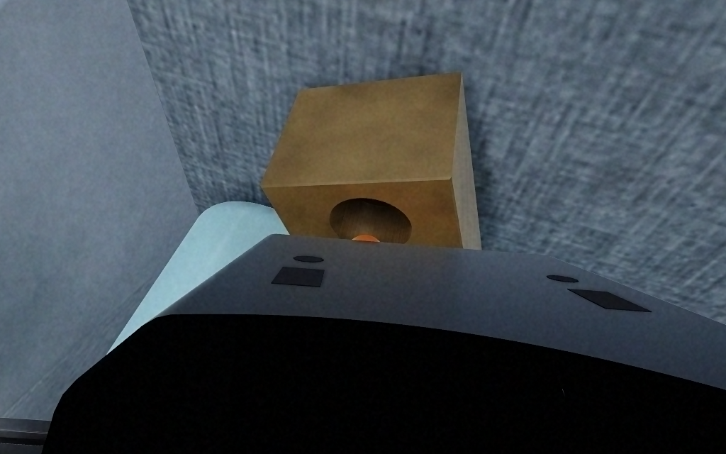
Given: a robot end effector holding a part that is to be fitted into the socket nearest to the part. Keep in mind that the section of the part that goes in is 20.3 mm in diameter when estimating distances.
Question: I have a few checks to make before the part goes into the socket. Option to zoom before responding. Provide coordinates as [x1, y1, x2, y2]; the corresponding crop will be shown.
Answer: [300, 160, 460, 320]
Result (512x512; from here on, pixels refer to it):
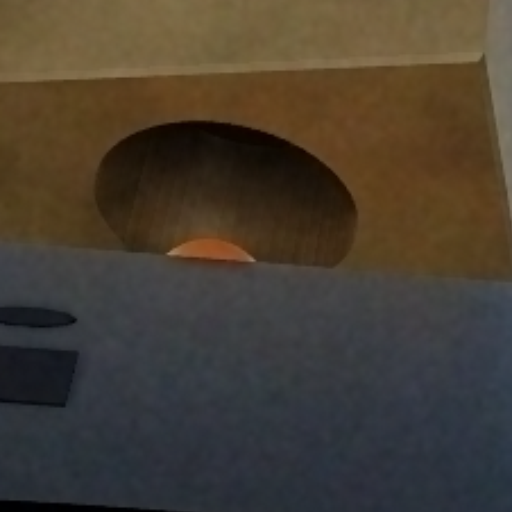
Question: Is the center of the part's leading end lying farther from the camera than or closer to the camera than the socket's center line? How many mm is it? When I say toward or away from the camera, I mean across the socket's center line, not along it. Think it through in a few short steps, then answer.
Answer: Leading end at (213, 249), socket at (224, 210)
Gap along the axis ≈ 1.1 mm
Pushed straight in, it lands at (215, 238)
Its miss has a component of 29.7 px farther from the camera
Scale that way ≈ 7.22 px/mm
Offset = 29.7 / 7.22 = 4.1 mm
Final answer: farther, 4.1 mm
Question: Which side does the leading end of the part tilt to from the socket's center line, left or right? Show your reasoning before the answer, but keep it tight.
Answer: Leading end at (213, 249)
10 mm back along its center line: (201, 352)
If it were straight, that would be at (191, 351)
The difference has a component of 10.7 px right
At about 12.76 px/mm, that's 10.7 / 12.76 = 0.8 mm
Its tail end leans asin(0.8 / 10) = 5° that way, so its leading end points left
Final answer: left
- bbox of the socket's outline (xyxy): [94, 121, 358, 288]
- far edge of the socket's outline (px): (208, 283)
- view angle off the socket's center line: 54°
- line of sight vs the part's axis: 54°
